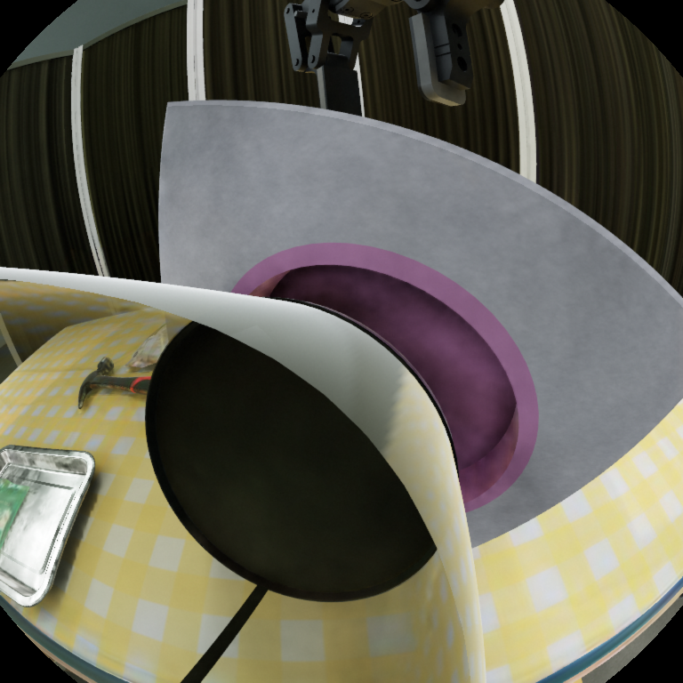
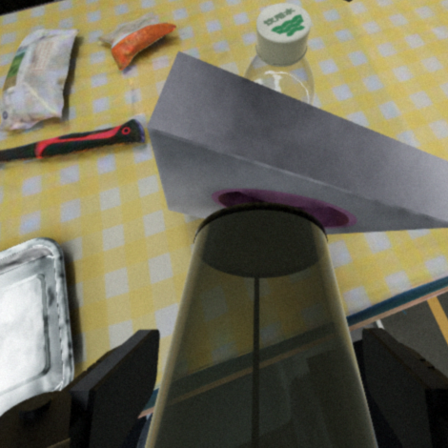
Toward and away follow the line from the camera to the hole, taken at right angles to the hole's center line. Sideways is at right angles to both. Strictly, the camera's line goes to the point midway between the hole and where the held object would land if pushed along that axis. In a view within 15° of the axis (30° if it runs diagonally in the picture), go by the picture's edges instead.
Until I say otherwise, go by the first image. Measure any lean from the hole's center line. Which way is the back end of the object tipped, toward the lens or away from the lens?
Toward the lens

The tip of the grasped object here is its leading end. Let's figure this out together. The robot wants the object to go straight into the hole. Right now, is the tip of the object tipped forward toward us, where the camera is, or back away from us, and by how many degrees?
Back away from us, 28.2 degrees.

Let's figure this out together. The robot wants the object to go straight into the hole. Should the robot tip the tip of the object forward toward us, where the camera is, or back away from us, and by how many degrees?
Forward toward us, 28.2 degrees.

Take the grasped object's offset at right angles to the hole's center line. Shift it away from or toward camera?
Toward

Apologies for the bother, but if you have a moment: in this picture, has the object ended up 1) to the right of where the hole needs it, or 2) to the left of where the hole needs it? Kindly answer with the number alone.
2

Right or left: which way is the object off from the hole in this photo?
It's off to the left.
